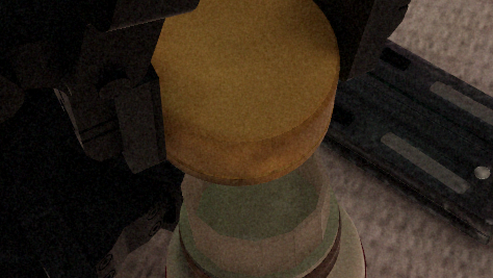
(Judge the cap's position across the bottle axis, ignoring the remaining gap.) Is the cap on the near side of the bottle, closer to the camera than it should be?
No

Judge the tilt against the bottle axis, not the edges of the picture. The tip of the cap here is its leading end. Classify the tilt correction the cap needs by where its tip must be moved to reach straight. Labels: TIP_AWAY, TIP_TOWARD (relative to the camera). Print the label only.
TIP_TOWARD

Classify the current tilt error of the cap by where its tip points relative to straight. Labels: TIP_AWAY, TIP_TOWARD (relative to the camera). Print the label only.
TIP_AWAY

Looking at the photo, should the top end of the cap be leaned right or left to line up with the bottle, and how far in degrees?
Left, 4.8°

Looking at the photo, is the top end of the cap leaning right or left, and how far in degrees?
Right, 4.8°

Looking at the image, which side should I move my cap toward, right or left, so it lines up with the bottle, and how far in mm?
Right, 1.8 mm

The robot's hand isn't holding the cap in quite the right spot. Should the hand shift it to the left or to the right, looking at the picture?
It should shift it to the right.

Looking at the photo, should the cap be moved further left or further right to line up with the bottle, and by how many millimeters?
Further right, 1.8 mm
